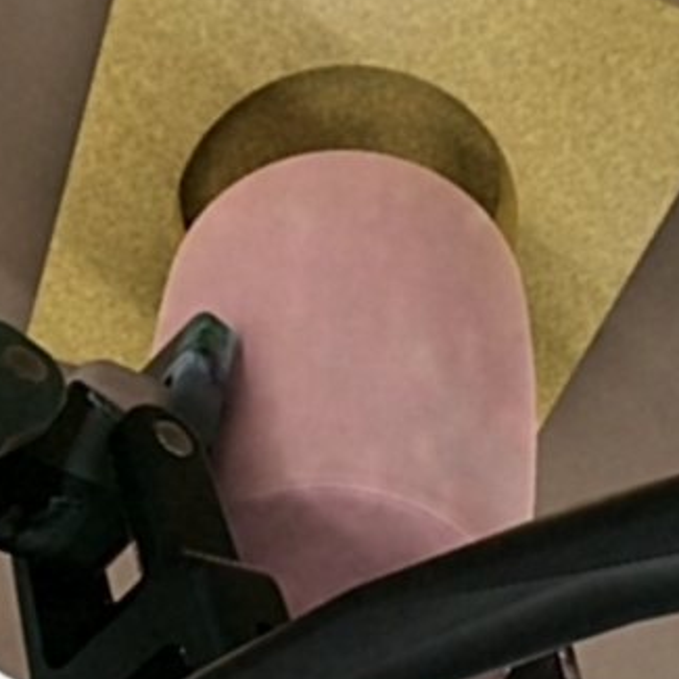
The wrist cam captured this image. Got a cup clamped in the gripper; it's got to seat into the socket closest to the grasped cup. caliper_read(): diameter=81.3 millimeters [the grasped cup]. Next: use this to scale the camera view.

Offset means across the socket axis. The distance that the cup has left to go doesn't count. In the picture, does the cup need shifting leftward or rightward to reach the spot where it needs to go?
It needs shifting rightward.
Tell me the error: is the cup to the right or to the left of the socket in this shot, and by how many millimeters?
To the left, 2.9 millimeters
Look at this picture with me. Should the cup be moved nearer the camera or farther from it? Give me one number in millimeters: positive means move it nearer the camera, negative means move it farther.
+10.3 mm
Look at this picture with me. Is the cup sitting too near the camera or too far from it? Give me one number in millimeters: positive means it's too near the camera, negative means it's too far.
-10.3 mm
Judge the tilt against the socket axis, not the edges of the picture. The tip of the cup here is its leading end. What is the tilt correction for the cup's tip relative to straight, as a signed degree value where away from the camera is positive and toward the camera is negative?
-6°
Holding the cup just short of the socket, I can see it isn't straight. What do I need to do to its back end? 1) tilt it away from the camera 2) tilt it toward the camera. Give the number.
1
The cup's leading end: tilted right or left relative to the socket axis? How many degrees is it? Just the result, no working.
Right, 4°
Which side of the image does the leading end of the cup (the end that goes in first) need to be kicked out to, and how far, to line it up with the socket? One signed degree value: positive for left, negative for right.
4°
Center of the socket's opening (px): [345, 236]
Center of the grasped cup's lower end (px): [343, 324]
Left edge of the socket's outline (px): [174, 258]
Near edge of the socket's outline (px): [325, 66]
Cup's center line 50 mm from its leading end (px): [338, 439]
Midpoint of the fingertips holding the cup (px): [348, 460]
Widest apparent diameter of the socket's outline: 347 px
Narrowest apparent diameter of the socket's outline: 314 px
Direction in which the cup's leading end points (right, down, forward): [0.04, -0.46, 0.89]
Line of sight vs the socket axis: 26°
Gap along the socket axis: 23.5 mm
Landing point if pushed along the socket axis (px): [338, 275]
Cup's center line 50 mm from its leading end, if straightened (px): [358, 459]
